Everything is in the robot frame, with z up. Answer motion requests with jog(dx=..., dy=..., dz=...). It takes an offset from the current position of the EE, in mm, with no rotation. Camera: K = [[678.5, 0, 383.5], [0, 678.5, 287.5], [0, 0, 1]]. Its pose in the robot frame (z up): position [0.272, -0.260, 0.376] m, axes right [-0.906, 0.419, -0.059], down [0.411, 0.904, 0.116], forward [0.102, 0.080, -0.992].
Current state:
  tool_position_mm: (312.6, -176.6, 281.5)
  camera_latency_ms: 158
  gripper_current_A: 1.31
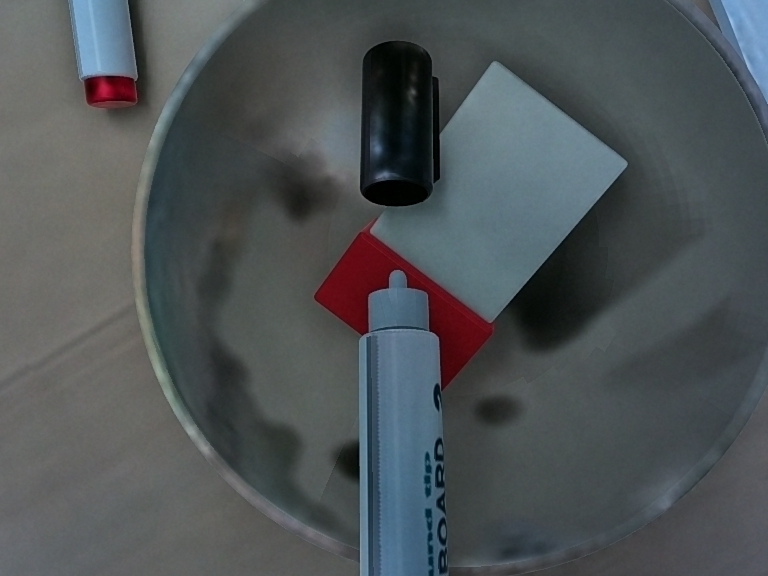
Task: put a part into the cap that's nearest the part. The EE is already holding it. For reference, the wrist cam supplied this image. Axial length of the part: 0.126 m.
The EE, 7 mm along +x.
jog(dx=7.0, dy=0.0, dz=0.0)
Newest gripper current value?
1.31 A
